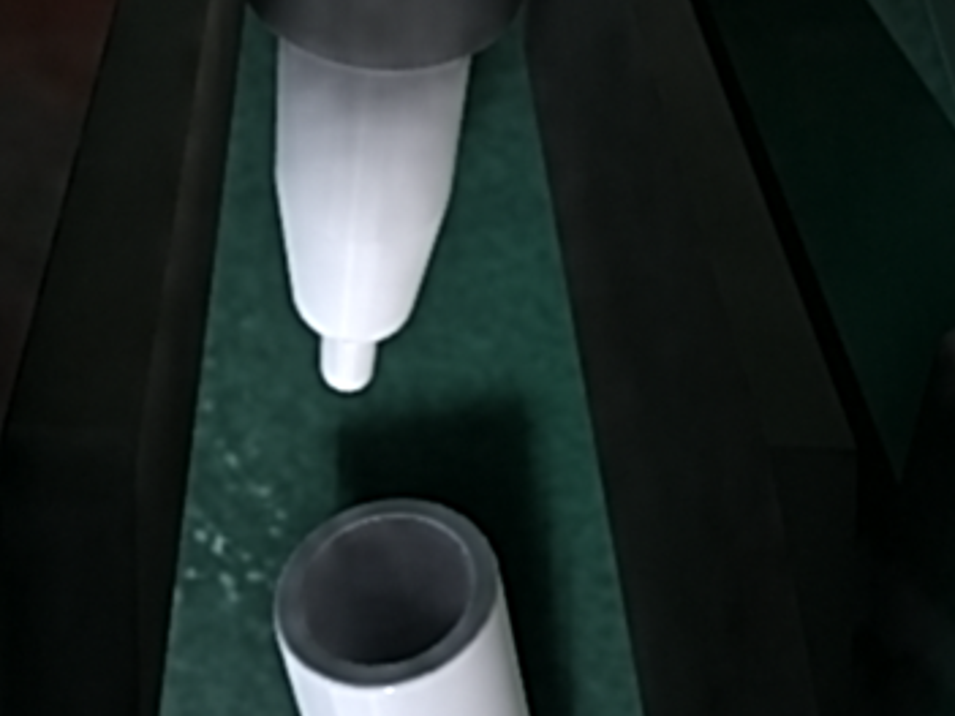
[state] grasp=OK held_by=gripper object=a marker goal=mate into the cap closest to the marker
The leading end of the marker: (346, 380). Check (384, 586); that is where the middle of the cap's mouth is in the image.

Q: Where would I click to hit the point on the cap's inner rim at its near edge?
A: (402, 659)
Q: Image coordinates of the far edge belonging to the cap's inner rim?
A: (368, 520)
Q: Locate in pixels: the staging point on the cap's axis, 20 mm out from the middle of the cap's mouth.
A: (320, 330)
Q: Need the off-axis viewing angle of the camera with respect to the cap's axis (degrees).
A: 44
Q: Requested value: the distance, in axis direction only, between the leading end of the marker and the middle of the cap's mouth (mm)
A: 13.6
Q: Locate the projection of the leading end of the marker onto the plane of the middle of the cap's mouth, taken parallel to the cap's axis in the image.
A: (387, 546)
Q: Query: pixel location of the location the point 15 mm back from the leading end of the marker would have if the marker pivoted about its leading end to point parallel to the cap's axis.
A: (295, 179)
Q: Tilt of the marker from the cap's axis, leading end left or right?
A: left
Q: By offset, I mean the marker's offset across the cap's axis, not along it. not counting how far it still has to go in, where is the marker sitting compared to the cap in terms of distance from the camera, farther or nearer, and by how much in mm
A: farther, 3.1 mm
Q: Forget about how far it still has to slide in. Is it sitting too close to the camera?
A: No
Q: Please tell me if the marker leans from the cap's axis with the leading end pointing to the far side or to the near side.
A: far side
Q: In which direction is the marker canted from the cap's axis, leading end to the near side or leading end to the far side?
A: far side
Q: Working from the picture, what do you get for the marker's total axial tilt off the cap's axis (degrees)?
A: 19
